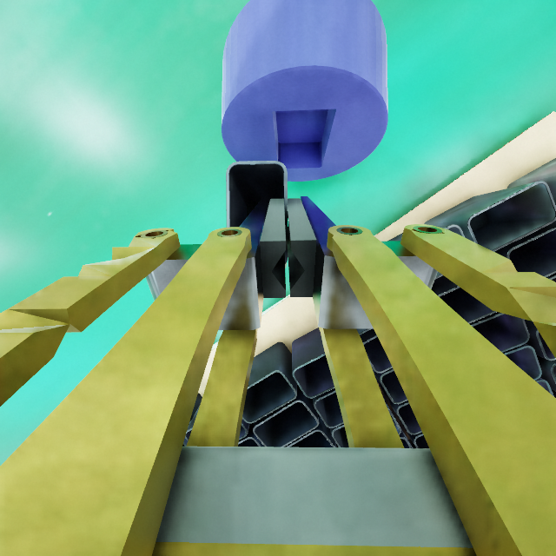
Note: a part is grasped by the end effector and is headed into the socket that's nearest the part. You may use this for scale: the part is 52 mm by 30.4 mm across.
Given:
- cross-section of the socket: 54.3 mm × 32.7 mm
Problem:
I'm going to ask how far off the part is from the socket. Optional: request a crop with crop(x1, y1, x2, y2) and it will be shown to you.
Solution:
crop(80, 10, 360, 290)
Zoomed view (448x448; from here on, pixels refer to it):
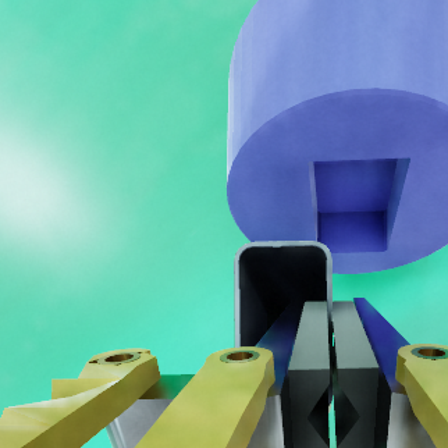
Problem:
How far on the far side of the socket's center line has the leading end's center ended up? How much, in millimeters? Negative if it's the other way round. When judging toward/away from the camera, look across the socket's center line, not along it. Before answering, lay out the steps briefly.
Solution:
Leading end at [290, 277], socket at [354, 215]
Gap along the axis ≈ 27.1 mm
Pushed straight in, it lands at [291, 209]
Its miss has a component of 6.3 px towards the camera
Scale that way ≈ 1.69 px/mm
Offset = 6.3 / 1.69 = 3.7 mm
Final answer: -3.7
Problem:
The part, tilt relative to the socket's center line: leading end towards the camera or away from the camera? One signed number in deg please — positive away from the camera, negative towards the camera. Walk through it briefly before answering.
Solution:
Leading end at [290, 277]
10 mm back along its center line: [291, 304]
If it were straight, that would be at [290, 303]
The difference has a component of 0.3 px away from the camera
At about 1.07 px/mm, that's 0.3 / 1.07 = 0.3 mm
Its back end leans asin(0.3 / 10) = 2° that way, so its leading end points towards the camera
Final answer: -2
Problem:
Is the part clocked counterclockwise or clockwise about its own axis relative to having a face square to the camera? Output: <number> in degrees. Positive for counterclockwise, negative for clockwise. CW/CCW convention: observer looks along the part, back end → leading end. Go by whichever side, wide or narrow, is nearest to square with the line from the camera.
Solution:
+5
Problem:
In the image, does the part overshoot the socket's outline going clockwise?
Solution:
Yes.
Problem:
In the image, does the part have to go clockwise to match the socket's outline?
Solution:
No.
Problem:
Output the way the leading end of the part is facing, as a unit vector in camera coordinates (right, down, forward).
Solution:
[-0.01, -1.00, 0.02]
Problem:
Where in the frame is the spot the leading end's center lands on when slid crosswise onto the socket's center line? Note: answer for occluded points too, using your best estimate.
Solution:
[354, 282]
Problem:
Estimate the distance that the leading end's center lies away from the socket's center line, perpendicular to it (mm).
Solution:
25.0
